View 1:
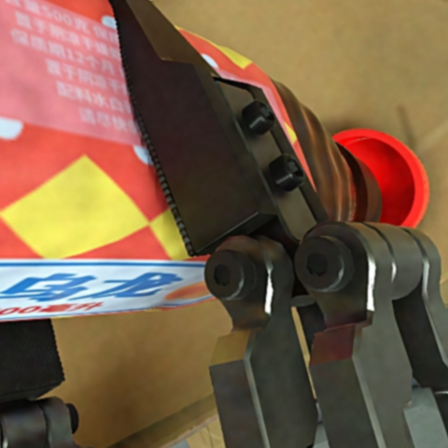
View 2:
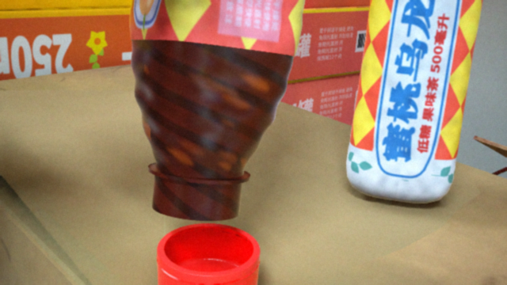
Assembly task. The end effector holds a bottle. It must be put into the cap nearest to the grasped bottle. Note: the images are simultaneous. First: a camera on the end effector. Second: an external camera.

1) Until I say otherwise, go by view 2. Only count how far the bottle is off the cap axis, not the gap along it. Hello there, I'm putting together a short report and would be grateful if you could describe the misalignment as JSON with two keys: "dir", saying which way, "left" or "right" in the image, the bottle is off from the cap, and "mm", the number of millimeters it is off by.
{"dir": "left", "mm": 6}

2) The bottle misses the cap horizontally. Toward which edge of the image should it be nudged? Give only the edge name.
right

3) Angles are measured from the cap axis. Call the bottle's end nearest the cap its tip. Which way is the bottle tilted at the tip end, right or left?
Left

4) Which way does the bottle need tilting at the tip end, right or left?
Right

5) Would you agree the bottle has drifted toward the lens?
No

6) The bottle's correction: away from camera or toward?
Toward the camera.

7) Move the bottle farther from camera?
No

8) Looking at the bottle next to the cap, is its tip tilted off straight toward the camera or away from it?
Its tip is tilted off toward the camera.

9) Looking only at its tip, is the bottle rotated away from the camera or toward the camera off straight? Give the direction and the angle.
Toward the camera, 13°
